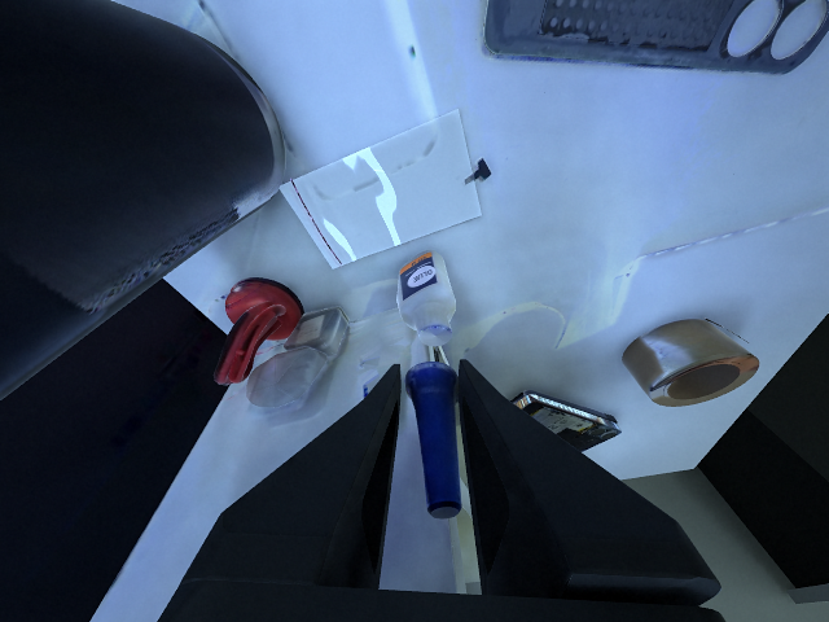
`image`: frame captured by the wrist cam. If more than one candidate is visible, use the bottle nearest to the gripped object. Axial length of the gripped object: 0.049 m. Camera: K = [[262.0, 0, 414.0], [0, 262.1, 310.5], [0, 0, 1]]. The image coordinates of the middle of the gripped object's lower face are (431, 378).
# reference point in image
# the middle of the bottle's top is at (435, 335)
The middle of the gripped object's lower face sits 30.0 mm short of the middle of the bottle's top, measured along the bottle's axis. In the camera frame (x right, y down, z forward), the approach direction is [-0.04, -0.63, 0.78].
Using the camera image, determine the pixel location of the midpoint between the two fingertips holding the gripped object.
(429, 372)
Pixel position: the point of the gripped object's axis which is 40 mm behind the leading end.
(442, 479)
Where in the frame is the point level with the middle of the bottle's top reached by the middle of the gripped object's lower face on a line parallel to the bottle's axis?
(425, 330)
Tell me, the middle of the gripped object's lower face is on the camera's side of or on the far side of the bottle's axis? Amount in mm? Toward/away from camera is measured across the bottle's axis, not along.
camera's side, 4.4 mm
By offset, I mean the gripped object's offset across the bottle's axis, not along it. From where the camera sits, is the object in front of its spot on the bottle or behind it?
in front
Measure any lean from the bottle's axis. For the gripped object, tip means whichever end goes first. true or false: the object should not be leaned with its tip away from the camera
true
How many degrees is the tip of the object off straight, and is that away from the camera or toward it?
6°, away from the camera
